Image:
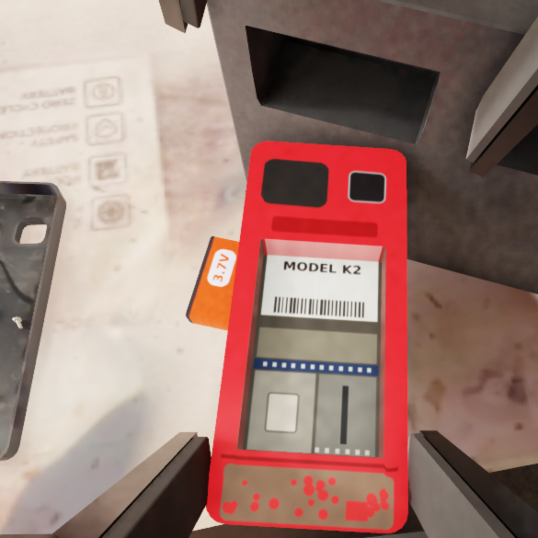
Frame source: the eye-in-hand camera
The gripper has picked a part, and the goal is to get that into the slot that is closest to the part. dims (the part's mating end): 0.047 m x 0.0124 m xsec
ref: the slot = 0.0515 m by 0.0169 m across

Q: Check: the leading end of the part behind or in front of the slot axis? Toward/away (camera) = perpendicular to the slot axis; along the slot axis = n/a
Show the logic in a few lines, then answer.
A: Leading end at [328, 166], slot at [339, 90]
Gap along the axis ≈ 6.7 mm
Pushed straight in, it lands at [334, 149]
Its miss has a component of 53.6 px away from the viewer
Scale that way ≈ 3.55 px/mm
Offset = 53.6 / 3.55 = 15.1 mm
Answer: behind
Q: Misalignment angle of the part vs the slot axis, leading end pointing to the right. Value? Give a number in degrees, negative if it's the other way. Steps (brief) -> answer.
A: Leading end at [328, 166]
50 mm back along its center line: [320, 302]
If it were straight, that would be at [280, 301]
The difference has a component of 36.4 px to the right
At about 3.47 px/mm, that's 36.4 / 3.47 = 10.5 mm
Its rear end leans asin(10.5 / 50) = 12° that way, so its leading end points to the left
Answer: -12
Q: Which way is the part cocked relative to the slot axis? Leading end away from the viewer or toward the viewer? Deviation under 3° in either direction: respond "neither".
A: away
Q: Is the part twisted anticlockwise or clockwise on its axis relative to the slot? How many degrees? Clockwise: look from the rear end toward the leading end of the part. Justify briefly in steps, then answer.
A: Across its leading end, its midline runs from [260, 162] to [396, 170]
Matched to the slot, that would run from [260, 162] to [396, 170]
So it's rolled about 0°
Answer: 0°
